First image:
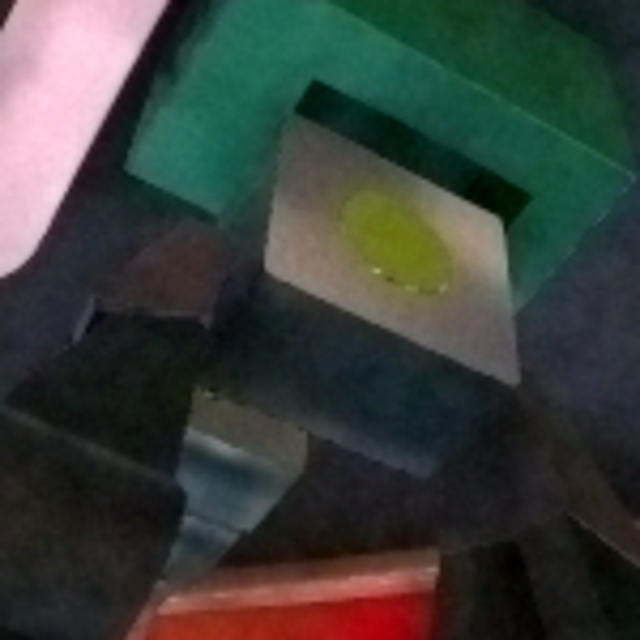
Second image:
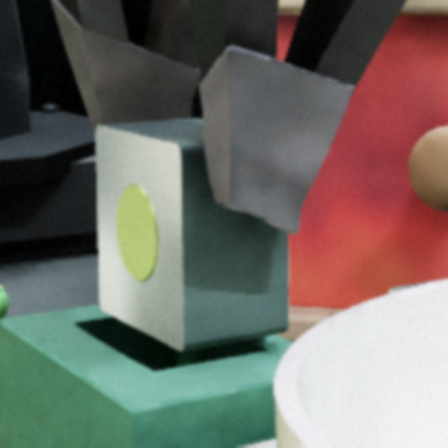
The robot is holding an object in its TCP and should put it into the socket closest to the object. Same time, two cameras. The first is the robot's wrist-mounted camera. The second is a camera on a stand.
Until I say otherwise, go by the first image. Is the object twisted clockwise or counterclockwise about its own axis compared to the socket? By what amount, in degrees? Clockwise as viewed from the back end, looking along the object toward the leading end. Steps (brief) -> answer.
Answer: Across its leading end, its midline runs from (251, 161) to (463, 265)
Matched to the socket, that would run from (252, 160) to (463, 266)
So it's rolled about 1° counterclockwise
Answer: counterclockwise, 1 degree

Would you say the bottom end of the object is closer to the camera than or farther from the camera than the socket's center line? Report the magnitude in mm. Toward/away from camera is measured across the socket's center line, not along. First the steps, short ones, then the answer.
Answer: The first image: leading end at (360, 215), socket at (387, 191)
The second image: leading end at (191, 321), socket at (166, 336)
Let g be the gap along the axis, d the offset away from the first image's camera, and s the offset to the right in the first image
s ≈ -4.0 mm
In the first image it looks 3.6 mm out along the axis: 0.58 g + 0.82 d + 0.01 s = 3.6
In the second image it looks 2.6 mm out along the axis: 0.96 g + 0.22 d + 0.15 s = 2.6
Solving: g = 2.8 mm, d = 2.5 mm
Answer: farther, 2.5 mm

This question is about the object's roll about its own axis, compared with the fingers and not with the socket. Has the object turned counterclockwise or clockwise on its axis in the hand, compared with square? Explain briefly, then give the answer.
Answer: Across its leading end, its midline runs from (251, 161) to (463, 265)
Square in the fingers, that would run from (253, 158) to (461, 268)
So it's rolled about 2° counterclockwise
Answer: counterclockwise

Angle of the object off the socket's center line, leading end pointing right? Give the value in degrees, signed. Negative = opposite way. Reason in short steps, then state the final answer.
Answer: Leading end at (360, 215)
30 mm back along its center line: (354, 348)
If it were straight, that would be at (354, 348)
The difference has a component of 0.8 px right
At about 7.5 px/mm, that's 0.8 / 7.5 = 0.1 mm
Its back end leans asin(0.1 / 30) = 0° that way
Answer: 0
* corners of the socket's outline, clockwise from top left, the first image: (315, 76), (536, 194), (451, 294), (239, 189)
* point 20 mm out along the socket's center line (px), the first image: (385, 274)
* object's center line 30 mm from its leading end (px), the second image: (188, 167)
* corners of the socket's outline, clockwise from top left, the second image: (70, 323), (178, 306), (269, 350), (152, 371)
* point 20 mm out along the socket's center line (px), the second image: (164, 234)
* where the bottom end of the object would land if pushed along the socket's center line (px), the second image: (191, 335)
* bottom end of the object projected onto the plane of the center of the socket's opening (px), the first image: (361, 204)
